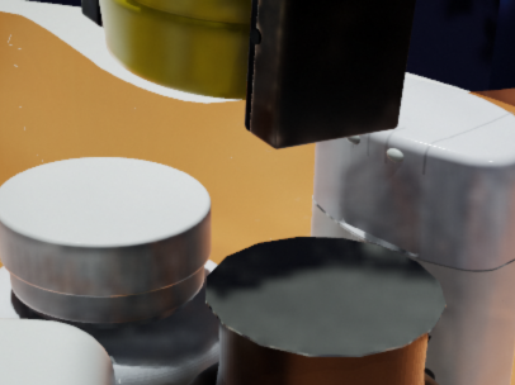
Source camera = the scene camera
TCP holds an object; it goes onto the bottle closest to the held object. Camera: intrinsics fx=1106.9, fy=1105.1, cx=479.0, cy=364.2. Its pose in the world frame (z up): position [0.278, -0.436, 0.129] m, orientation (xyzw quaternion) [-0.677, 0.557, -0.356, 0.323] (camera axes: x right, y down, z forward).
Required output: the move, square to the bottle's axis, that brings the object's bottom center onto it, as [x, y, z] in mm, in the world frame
[-10.7, -16.2, 0.0]
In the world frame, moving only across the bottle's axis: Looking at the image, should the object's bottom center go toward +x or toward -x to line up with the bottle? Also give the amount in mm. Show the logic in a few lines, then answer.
Move to the right ≈ 12.9 mm, along [0.26, -0.97, 0.00]
Move away from the viewer ≈ -14.5 mm, along [0.97, 0.26, 0.00]
x: 12.9 × 0.26 + -14.5 × 0.97 = -10.7 mm
=> -x, 10.7 mm
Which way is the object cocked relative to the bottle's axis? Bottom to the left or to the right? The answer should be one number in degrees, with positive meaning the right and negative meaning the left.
1
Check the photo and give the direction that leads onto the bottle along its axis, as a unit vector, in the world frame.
[0.00, 0.00, -1.00]
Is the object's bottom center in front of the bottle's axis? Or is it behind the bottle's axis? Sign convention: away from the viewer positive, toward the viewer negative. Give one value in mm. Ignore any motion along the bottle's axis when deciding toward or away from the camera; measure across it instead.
14.5
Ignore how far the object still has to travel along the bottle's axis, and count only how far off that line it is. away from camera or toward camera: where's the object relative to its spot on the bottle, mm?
away from camera, 14.5 mm
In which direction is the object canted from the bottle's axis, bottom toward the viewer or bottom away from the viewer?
away
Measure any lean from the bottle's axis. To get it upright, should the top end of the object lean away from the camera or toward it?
away
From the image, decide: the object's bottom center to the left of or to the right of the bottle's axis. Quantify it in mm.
left, 12.9 mm
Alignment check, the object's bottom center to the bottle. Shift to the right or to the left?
right
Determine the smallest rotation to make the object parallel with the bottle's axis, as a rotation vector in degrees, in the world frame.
[0, 5, 0]
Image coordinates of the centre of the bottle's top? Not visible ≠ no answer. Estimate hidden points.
[326, 290]
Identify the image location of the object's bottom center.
[247, 41]
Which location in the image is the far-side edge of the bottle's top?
[325, 236]
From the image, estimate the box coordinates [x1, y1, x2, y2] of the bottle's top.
[205, 236, 445, 355]
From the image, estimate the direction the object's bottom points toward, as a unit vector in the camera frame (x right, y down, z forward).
[-0.11, 0.78, 0.61]
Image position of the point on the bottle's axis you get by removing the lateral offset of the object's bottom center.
[338, 81]
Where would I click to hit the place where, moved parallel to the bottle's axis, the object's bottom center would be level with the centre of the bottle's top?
[245, 243]
